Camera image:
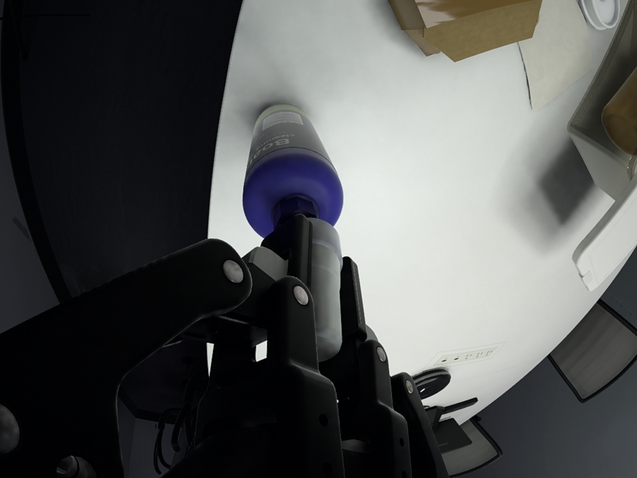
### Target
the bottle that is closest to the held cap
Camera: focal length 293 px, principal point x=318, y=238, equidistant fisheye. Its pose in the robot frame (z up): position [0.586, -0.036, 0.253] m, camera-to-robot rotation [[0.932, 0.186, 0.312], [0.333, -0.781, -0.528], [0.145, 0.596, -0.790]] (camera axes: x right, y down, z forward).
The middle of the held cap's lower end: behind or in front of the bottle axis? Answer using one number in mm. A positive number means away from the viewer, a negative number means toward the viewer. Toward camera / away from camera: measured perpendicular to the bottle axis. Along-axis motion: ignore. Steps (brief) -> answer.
Leading end at x=309, y=242, bottle at x=297, y=229
Gap along the axis ≈ 3.8 mm
Pushed straight on, it lands at x=308, y=237
Its miss has a component of 9.2 px away from the viewer
Scale that way ≈ 1.93 px/mm
Offset = 9.2 / 1.93 = 4.8 mm
=> 4.8

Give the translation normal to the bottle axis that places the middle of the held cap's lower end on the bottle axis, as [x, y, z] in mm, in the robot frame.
[-5.6, 2.5, 0.0]

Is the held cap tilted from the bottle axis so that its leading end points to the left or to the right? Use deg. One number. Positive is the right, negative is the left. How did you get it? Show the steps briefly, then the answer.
Leading end at x=309, y=242
10 mm back along its center line: x=309, y=258
If it were straight, that would be at x=312, y=258
The difference has a component of 3.2 px to the left
At about 2.58 px/mm, that's 3.2 / 2.58 = 1.2 mm
Its back end leans asin(1.2 / 10) = 7° that way, so its leading end points to the right
=> 7

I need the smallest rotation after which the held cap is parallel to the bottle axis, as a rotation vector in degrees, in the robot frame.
[-2, 7, 0]

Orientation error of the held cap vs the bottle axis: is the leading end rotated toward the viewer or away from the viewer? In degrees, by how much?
1 degree away

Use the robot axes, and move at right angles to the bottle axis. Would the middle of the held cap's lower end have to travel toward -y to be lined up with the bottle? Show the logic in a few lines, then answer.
Move to the right ≈ -3.9 mm, along [0.90, 0.44, 0.00]
Move away from the viewer ≈ -4.8 mm, along [0.44, -0.90, 0.00]
y: -3.9 × 0.44 + -4.8 × -0.9 = 2.6 mm
=> No
